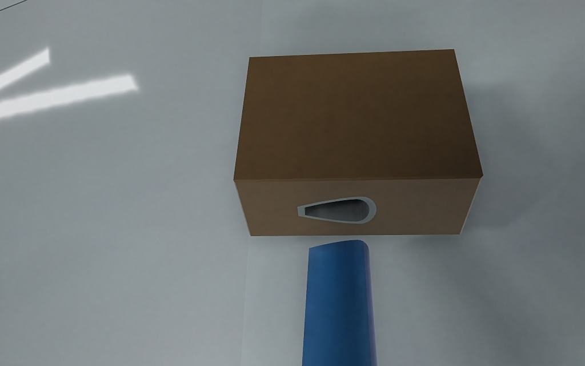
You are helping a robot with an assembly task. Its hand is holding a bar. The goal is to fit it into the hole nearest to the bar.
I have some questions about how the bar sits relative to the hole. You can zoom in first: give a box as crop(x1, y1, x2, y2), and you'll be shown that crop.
crop(210, 56, 520, 366)
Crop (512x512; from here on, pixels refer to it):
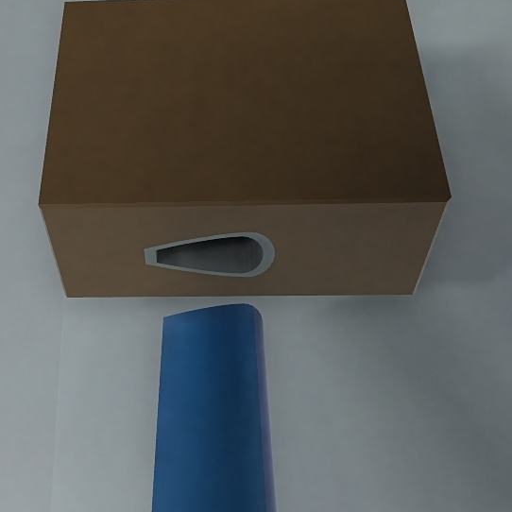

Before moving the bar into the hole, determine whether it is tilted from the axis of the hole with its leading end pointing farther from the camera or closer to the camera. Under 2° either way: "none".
Farther

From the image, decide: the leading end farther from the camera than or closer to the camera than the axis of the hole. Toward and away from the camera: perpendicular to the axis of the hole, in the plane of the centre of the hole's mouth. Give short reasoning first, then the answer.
Leading end at (213, 324), hole at (209, 255)
Gap along the axis ≈ 11.8 mm
Pushed straight in, it lands at (211, 249)
Its miss has a component of 6.3 px closer to the camera
Scale that way ≈ 3.86 px/mm
Offset = 6.3 / 3.86 = 1.6 mm
So: Closer

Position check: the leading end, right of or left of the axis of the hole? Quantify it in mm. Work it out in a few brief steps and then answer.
Leading end at (213, 324), hole at (209, 255)
Gap along the axis ≈ 11.8 mm
Pushed straight in, it lands at (211, 249)
Its miss has a component of 2.4 px right
Scale that way ≈ 7.12 px/mm
Offset = 2.4 / 7.12 = 0.3 mm
So: Right, 0.3 mm

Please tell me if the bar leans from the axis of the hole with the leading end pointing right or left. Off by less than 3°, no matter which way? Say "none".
none

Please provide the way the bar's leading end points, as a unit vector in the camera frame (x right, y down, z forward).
[0.07, -0.60, 0.80]

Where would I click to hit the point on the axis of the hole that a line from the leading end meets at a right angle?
(210, 330)
